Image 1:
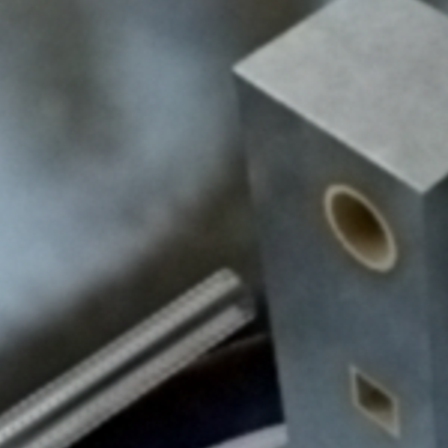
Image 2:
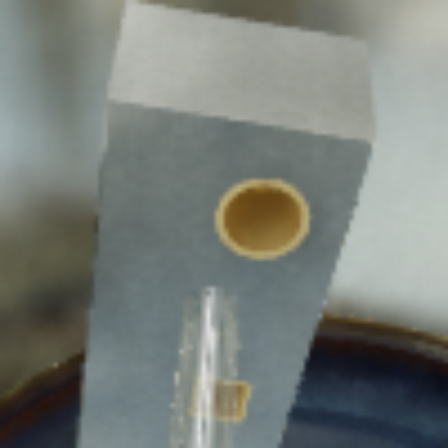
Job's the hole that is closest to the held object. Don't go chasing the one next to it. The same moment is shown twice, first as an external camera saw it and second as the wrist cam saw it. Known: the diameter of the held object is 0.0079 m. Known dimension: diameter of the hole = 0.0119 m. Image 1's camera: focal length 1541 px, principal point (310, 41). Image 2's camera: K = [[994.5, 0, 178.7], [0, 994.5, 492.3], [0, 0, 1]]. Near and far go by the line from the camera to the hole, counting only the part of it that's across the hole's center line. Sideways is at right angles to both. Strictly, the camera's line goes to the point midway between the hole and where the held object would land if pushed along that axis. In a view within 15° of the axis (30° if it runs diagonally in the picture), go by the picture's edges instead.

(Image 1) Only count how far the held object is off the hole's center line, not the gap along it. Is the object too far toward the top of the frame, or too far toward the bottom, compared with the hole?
Too far toward the top
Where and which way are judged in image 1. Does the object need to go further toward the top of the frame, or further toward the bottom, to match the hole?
Further toward the bottom
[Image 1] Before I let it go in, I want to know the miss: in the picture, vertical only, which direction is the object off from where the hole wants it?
Up
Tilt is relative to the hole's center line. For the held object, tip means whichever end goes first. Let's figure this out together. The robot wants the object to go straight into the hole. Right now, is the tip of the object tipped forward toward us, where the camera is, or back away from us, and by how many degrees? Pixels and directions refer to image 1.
Back away from us, 3 degrees.
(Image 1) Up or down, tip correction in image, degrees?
Up 2°
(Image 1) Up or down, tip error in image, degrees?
Down 2°
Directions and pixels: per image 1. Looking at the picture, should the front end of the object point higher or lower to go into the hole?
higher
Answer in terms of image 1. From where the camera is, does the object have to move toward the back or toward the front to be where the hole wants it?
front
